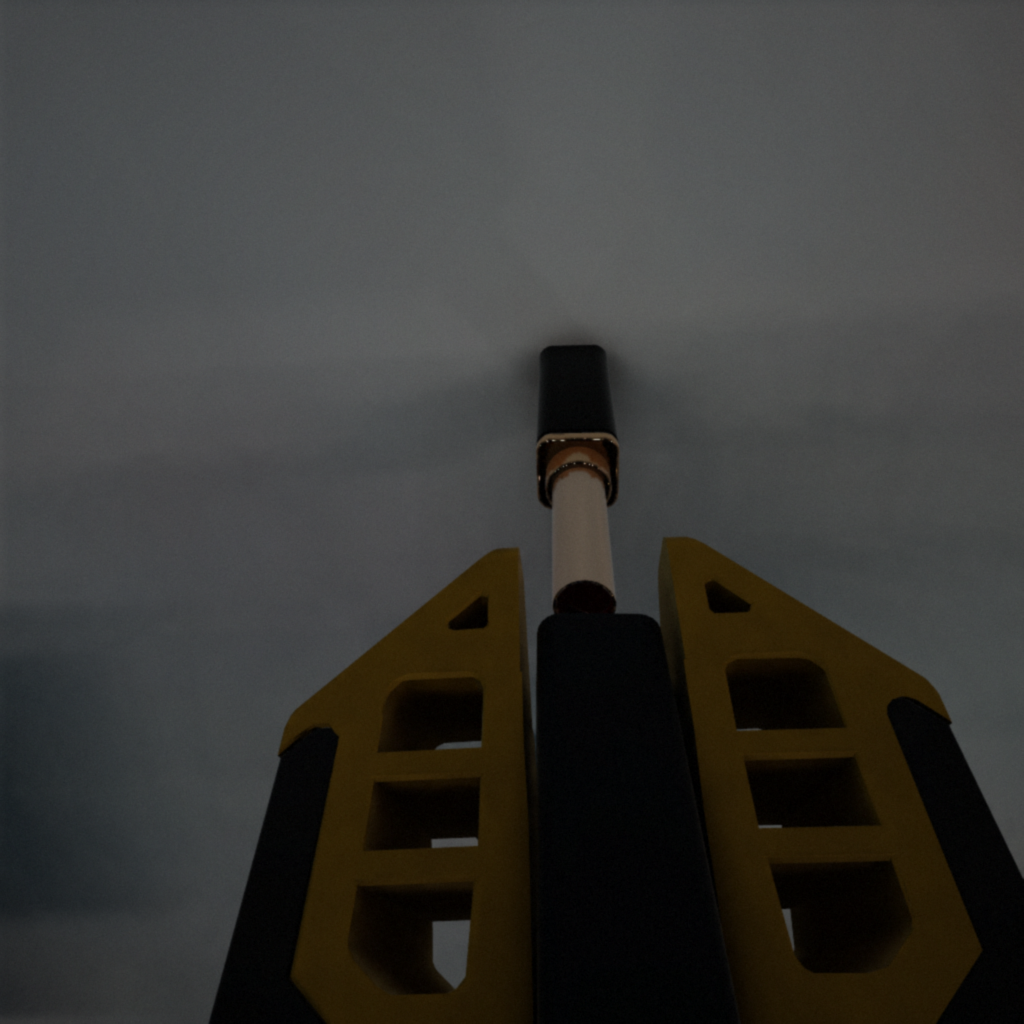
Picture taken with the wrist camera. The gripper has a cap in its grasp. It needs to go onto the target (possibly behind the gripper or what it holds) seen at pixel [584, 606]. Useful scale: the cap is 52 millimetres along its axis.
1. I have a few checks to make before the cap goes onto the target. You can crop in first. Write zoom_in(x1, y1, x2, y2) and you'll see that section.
zoom_in(300, 430, 850, 980)
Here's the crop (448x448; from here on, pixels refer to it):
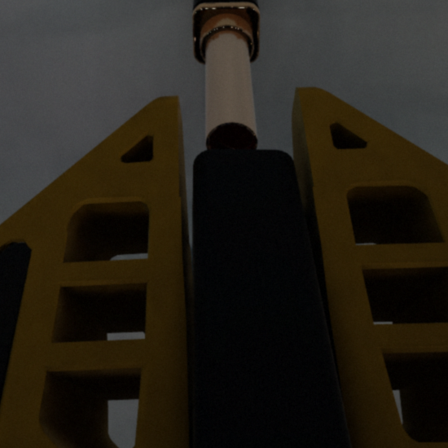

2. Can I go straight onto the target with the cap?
No. Tilt the cap's back end 2.4° further from the camera, pivoting on its leading end. Move the cap 6 mm further from the camera. Then push it straight on.

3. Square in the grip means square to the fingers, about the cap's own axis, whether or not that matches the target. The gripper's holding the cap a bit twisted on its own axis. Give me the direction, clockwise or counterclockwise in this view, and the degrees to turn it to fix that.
Counterclockwise, 3.9°

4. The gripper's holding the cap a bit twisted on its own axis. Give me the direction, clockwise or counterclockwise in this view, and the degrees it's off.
Clockwise, 3.9°

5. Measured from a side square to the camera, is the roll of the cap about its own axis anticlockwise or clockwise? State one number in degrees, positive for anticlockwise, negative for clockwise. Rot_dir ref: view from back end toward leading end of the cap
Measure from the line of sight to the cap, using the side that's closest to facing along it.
-6.9

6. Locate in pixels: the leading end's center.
(242, 189)

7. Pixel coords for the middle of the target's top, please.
(231, 143)

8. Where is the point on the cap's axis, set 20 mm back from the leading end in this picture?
(251, 290)

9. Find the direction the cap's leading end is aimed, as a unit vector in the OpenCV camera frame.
[0.02, -0.49, 0.87]

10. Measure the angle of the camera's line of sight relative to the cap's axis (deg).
38.7

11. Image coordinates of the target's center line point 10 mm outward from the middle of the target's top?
(233, 180)

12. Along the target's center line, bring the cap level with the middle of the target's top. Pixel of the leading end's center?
(237, 114)

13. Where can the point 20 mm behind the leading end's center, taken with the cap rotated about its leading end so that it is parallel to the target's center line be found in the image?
(249, 295)

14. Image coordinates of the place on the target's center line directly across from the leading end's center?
(235, 220)
